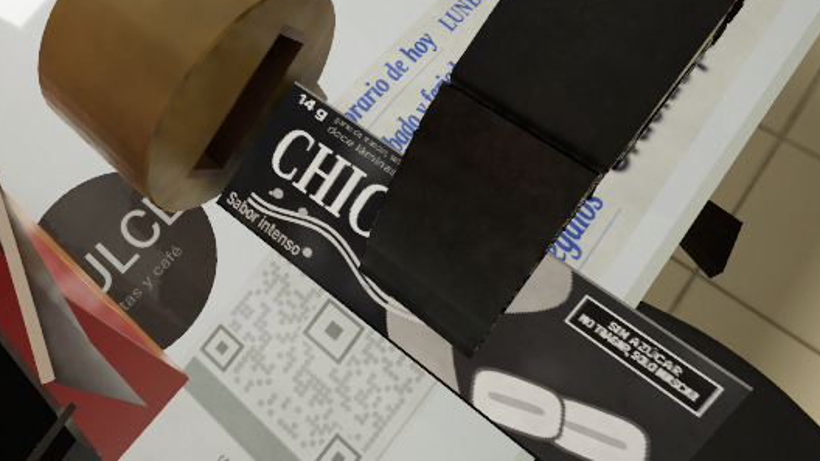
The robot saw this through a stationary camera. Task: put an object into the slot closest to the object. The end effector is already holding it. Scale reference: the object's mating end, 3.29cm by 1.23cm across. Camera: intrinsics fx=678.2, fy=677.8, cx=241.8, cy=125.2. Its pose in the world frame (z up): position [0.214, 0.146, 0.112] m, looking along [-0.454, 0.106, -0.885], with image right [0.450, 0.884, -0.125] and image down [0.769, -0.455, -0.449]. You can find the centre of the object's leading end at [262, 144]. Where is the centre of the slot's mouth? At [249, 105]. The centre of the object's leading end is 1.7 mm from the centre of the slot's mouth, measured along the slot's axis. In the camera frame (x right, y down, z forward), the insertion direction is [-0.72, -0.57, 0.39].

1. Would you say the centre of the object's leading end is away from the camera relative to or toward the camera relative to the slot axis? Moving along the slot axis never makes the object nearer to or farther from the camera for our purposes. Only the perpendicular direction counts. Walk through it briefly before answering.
Leading end at [262, 144], slot at [249, 105]
Gap along the axis ≈ 1.7 mm
Pushed straight in, it lands at [257, 140]
Its miss has a component of 27.5 px away from the camera
Scale that way ≈ 1.7 px/mm
Offset = 27.5 / 1.7 = 16.2 mm
So: Away
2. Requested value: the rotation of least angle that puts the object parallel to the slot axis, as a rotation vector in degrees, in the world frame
[-1, 3, -1]
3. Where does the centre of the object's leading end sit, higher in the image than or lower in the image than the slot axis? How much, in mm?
4.9 mm lower
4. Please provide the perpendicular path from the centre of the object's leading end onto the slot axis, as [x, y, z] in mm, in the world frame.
[0.0, 0.1, 16.9]
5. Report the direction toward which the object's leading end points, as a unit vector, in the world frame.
[-0.93, -0.35, -0.06]
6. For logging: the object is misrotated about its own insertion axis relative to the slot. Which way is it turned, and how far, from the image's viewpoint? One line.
clockwise 9 degrees
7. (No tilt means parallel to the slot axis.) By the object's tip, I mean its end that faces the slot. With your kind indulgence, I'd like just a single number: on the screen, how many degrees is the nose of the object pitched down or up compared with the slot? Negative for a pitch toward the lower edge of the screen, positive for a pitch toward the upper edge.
-2°
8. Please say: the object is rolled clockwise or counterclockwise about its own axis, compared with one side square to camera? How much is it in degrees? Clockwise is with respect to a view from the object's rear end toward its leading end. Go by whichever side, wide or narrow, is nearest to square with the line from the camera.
5° counterclockwise
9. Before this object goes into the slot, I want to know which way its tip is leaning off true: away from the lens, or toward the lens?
Away from the lens
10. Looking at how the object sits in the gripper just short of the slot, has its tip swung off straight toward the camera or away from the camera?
Its tip has swung 3° away from the camera.
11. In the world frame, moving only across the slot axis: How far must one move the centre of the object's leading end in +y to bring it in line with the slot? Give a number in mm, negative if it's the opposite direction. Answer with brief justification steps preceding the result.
Move down in the image ≈ -4.9 mm, along [0.32, -0.90, -0.29]
Move away from the camera ≈ -16.1 mm, along [-0.10, 0.27, -0.96]
y: -4.9 × -0.9 + -16.1 × 0.27 = 0.1 mm
So: 0.1
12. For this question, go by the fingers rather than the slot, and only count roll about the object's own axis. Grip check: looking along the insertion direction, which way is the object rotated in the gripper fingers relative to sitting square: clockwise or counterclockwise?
Clockwise
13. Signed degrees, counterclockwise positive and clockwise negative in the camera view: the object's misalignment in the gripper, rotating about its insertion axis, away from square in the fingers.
-11°
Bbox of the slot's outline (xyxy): [192, 33, 304, 170]
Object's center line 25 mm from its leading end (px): [346, 207]
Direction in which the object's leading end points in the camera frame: [-0.72, -0.53, 0.44]
